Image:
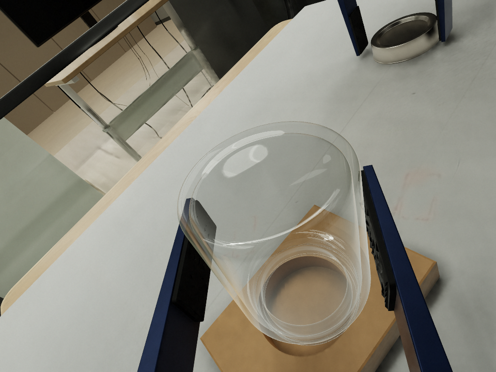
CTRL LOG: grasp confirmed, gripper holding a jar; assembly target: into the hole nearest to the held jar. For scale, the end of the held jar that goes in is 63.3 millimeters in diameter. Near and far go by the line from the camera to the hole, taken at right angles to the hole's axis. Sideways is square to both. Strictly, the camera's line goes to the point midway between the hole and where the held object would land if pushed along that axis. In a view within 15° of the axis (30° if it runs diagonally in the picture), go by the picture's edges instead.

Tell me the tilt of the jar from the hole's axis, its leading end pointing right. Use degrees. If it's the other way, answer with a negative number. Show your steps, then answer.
Leading end at [307, 293]
50 mm back along its center line: [289, 246]
If it were straight, that would be at [272, 252]
The difference has a component of 16.6 px right
At about 1.95 px/mm, that's 16.6 / 1.95 = 8.5 mm
Its back end leans asin(8.5 / 50) = 10° that way, so its leading end points left
Answer: -10
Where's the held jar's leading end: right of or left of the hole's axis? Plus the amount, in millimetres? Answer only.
right, 5.9 mm
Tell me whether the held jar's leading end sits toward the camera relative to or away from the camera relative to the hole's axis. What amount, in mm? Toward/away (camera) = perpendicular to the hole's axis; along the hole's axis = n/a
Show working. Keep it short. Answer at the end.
Leading end at [307, 293], hole at [301, 300]
Gap along the axis ≈ 12.4 mm
Pushed straight in, it lands at [314, 301]
Its miss has a component of 9.5 px toward the camera
Scale that way ≈ 1.44 px/mm
Offset = 9.5 / 1.44 = 6.6 mm
Answer: toward, 6.6 mm
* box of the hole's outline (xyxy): [257, 256, 351, 356]
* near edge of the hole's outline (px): [336, 340]
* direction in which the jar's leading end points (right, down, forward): [0.31, 0.70, 0.64]
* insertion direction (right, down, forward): [0.48, 0.64, 0.60]
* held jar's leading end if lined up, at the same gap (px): [294, 292]
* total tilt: 11°
